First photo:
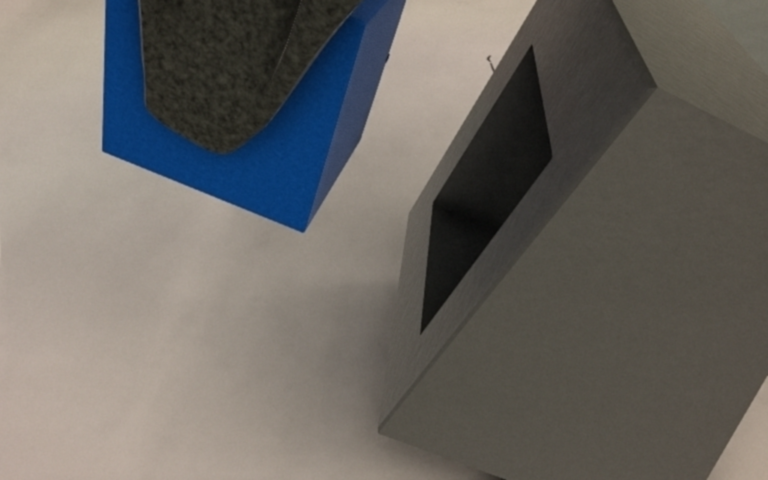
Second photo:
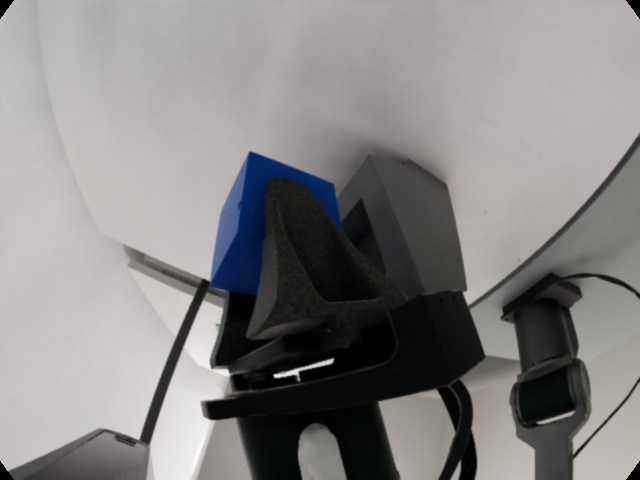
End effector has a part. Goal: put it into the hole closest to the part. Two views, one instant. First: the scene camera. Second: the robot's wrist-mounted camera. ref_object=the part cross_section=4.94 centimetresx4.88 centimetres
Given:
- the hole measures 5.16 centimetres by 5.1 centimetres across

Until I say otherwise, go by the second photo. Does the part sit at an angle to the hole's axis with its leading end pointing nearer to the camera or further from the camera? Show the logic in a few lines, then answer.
If it were straight, the part would be seen about 64° from end-on
It's seen about 62° from end-on
Its back end leans 64 - 62 = 2° nearer to the camera, so its leading end points further from the camera
Answer: further

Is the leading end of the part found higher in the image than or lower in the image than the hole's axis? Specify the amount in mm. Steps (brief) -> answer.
Leading end at (315, 244), hole at (351, 254)
Gap along the axis ≈ 30.7 mm
Pushed straight in, it lands at (361, 248)
Its miss has a component of 6.7 px toward the top of the picture
Scale that way ≈ 1.63 px/mm
Offset = 6.7 / 1.63 = 4.1 mm
Answer: higher, 4.1 mm

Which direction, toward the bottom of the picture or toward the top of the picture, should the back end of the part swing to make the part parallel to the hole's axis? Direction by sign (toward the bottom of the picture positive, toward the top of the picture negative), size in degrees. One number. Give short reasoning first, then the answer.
Leading end at (315, 244)
30 mm back along its center line: (264, 230)
If it were straight, that would be at (261, 240)
The difference has a component of 10.1 px toward the top of the picture
At about 2.01 px/mm, that's 10.1 / 2.01 = 5.0 mm
Its back end leans asin(5.0 / 30) = 10° that way, so its leading end points toward the bottom of the picture
Answer: 10

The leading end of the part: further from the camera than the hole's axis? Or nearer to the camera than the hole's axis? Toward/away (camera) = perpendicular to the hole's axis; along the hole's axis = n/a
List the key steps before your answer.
The second photo: leading end at (315, 244), hole at (351, 254)
The first photo: leading end at (364, 97), hole at (477, 185)
Let g be the gap along the axis, d the offset away from the second photo's camera, and s the offset downward in the second photo
s ≈ -4.1 mm
In the second photo it looks 19.5 mm out along the axis: 0.83 g + 0.55 d + 0.01 s = 19.5
In the first photo it looks -7.9 mm across the axis (down is positive): 0.89 d - 0.45 s = -7.9
Solving: g = 30.8 mm, d = -10.9 mm
Answer: nearer

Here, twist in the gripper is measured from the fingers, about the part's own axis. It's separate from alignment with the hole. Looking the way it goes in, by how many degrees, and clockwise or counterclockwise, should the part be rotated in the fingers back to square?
It should be rotated 2° clockwise back to square.

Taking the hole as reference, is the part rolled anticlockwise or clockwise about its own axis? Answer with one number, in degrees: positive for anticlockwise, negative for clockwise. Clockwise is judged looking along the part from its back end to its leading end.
1

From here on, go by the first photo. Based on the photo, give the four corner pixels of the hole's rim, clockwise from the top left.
(532, 42), (553, 157), (419, 336), (432, 202)

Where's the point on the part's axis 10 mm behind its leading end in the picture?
(324, 80)

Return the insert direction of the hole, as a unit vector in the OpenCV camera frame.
[0.91, 0.38, 0.17]

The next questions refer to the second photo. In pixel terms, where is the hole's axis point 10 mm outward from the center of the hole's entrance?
(337, 253)

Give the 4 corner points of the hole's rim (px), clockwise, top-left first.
(361, 197), (386, 272), (340, 306), (325, 241)

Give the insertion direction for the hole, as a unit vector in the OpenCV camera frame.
[0.89, 0.08, 0.45]

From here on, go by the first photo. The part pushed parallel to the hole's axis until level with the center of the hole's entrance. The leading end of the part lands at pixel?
(482, 151)

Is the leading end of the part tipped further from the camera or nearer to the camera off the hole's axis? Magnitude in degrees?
nearer, 10°
